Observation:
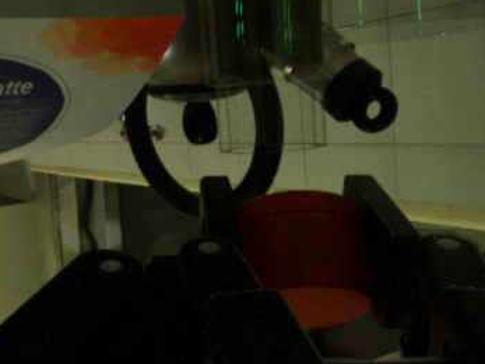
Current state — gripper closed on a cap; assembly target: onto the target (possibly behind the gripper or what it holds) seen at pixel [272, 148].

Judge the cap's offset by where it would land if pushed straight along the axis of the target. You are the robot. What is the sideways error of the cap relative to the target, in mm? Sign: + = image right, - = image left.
+3.6 mm
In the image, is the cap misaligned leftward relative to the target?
No
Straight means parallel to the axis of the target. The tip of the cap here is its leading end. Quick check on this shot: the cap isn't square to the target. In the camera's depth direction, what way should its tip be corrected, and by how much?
Toward the camera, 35°
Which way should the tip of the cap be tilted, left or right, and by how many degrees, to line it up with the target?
Right, 3 degrees
